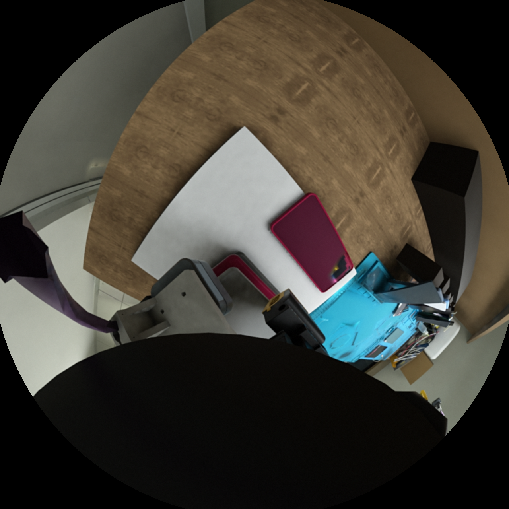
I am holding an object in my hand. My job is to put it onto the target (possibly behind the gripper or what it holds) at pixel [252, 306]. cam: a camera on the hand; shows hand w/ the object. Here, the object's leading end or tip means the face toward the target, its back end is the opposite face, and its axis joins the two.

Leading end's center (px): [248, 319]
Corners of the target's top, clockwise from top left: [193, 288], [235, 255], [297, 318], [263, 338]
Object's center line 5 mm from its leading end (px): [249, 322]
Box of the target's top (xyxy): [193, 255, 297, 338]
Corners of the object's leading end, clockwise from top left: [182, 303], [233, 263], [297, 326], [258, 351]
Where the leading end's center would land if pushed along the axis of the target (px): [244, 299]
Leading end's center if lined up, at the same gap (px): [257, 326]
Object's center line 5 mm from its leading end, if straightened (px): [249, 322]

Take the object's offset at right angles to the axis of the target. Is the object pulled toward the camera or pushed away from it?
pulled

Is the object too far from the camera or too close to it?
Too close to the camera, by 17 mm.

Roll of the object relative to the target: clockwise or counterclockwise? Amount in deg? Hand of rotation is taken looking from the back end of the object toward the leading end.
1° clockwise

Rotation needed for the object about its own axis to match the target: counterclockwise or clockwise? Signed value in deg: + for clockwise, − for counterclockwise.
-1

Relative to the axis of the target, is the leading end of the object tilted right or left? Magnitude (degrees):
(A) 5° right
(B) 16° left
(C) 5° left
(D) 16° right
C

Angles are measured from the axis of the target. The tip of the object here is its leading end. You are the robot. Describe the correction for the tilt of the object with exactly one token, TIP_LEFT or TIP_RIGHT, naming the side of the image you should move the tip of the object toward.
TIP_RIGHT

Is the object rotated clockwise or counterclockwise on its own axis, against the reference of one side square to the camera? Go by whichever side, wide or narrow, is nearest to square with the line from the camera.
Counterclockwise

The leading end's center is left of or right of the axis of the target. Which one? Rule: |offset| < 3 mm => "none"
Left

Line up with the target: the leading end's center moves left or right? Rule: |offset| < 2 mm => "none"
Right
